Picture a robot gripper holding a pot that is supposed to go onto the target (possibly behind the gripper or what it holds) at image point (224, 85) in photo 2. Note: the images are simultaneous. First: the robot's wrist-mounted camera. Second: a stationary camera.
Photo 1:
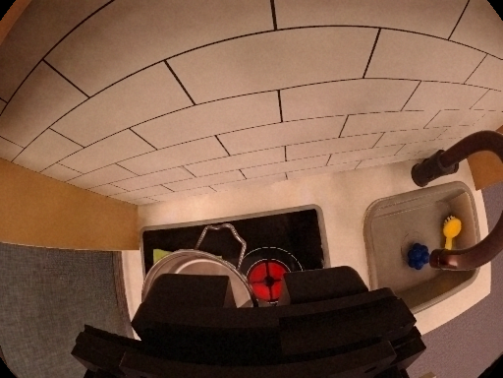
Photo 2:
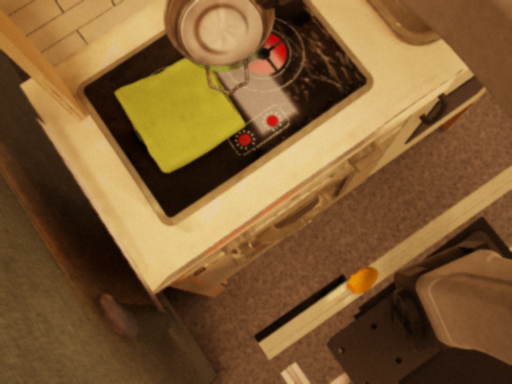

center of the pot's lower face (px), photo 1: [207, 303]
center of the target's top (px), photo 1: [226, 288]
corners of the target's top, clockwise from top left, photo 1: [141, 231], [316, 207], [332, 338], [156, 339]
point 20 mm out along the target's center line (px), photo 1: [221, 292]
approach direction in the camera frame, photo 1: [0.17, 0.24, 0.96]
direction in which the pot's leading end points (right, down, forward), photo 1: [0.17, 0.23, 0.96]
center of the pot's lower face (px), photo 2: [221, 29]
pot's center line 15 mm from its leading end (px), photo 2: [220, 22]
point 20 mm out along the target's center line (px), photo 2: [222, 78]
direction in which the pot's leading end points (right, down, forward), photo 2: [0.03, 0.19, 0.98]
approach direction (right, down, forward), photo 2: [0.03, 0.20, 0.98]
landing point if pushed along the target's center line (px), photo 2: [229, 73]
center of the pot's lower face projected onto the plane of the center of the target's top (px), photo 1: [235, 282]

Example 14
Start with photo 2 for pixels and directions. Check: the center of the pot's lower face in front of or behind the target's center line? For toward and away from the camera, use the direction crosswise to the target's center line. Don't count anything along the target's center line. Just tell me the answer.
behind

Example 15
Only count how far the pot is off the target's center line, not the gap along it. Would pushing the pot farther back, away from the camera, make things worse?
Yes

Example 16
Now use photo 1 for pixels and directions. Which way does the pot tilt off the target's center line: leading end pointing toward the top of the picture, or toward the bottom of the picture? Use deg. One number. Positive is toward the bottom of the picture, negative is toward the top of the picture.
-1
